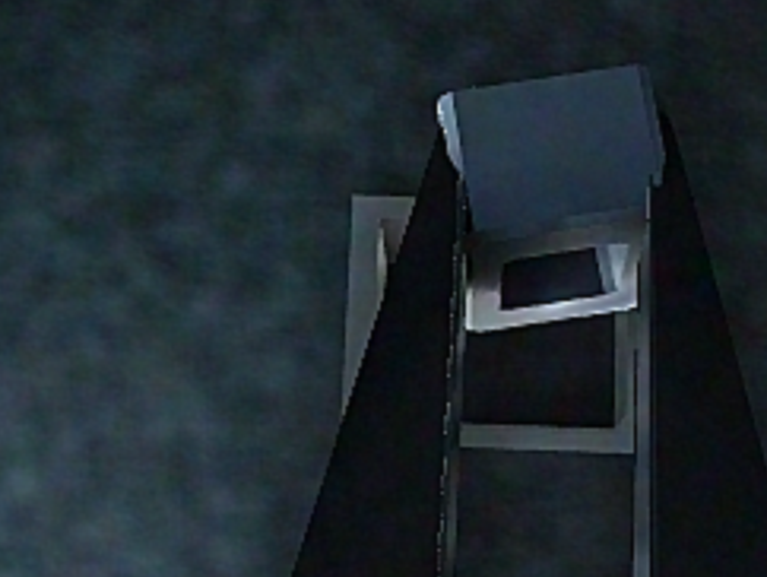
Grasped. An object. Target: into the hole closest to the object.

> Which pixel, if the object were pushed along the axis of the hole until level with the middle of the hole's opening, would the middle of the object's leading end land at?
(537,293)

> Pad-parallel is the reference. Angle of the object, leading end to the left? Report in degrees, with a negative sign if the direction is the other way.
1

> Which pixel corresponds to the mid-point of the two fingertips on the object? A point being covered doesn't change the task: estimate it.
(559,79)

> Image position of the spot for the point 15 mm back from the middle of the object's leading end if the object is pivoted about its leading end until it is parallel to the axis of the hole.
(552,184)

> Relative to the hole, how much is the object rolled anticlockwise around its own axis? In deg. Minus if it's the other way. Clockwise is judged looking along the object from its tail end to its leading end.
11

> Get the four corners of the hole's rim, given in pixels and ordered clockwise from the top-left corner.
(380,218), (628,226), (626,429), (370,419)

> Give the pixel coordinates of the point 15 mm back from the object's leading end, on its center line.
(553,179)

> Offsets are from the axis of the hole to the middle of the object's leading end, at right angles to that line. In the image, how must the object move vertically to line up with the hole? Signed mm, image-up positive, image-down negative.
-1.7 mm

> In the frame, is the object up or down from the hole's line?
It's up from the line in the frame.

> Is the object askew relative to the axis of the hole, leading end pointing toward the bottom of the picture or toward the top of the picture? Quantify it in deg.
down, 1°

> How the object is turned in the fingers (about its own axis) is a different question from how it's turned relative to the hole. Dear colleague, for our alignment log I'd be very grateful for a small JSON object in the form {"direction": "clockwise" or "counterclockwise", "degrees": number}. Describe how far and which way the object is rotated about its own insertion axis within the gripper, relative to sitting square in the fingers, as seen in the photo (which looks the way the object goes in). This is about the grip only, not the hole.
{"direction": "counterclockwise", "degrees": 11}

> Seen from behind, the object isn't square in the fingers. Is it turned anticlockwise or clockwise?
anticlockwise

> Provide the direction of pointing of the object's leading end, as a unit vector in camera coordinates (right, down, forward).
[0.00, 0.36, 0.93]

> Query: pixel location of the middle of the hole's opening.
(501,322)

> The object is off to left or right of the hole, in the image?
Right

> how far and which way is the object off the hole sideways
2.2 mm right

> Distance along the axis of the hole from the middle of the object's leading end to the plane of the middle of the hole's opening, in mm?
Unclear when looking along the axis: probably 0 to 13 mm. A look from the side would help.

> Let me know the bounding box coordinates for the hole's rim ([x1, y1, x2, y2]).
[370, 218, 628, 429]

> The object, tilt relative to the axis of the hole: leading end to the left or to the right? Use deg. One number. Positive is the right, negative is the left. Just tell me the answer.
0
